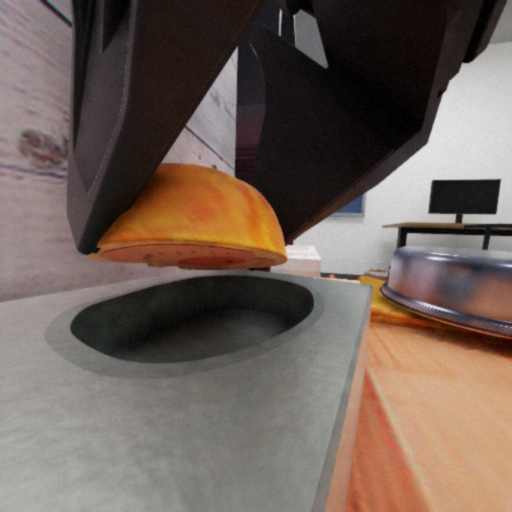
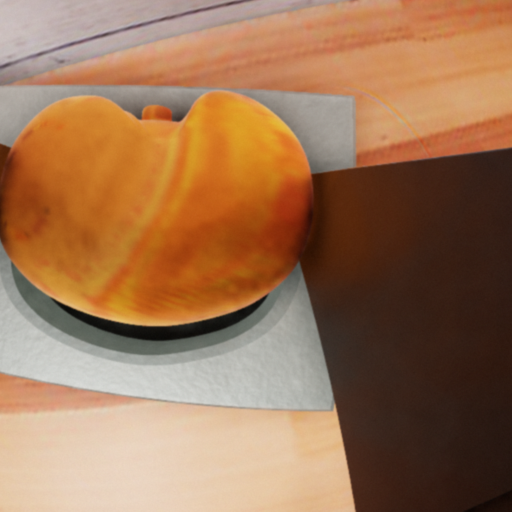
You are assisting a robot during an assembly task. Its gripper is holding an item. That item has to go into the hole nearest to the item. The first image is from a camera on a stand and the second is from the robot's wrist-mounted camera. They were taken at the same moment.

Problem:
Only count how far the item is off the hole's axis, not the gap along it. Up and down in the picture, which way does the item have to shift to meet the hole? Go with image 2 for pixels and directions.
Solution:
Down
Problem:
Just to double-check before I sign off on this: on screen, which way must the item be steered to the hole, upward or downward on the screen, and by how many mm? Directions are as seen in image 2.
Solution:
Downward, 8 mm
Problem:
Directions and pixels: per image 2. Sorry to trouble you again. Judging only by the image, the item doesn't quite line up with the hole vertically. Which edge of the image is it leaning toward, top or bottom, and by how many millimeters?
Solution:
Top, 8 mm
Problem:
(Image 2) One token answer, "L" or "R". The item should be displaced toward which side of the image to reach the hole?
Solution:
L
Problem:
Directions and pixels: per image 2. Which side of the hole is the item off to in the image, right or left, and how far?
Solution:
Right, 4 mm
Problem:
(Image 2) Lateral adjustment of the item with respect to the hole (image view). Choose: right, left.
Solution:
Left
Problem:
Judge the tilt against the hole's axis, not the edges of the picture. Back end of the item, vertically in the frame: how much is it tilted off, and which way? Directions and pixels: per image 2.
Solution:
9°, up
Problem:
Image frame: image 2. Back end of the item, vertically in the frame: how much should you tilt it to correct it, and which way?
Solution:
9°, down
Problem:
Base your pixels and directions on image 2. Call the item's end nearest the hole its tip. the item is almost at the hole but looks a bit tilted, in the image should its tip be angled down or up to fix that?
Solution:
its tip should be angled up.
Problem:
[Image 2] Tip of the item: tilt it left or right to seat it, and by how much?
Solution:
Right by 11°
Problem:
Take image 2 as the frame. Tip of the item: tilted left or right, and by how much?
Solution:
Left by 11°
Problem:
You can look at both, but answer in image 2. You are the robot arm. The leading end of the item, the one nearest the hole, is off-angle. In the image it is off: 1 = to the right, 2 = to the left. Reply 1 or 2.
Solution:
2
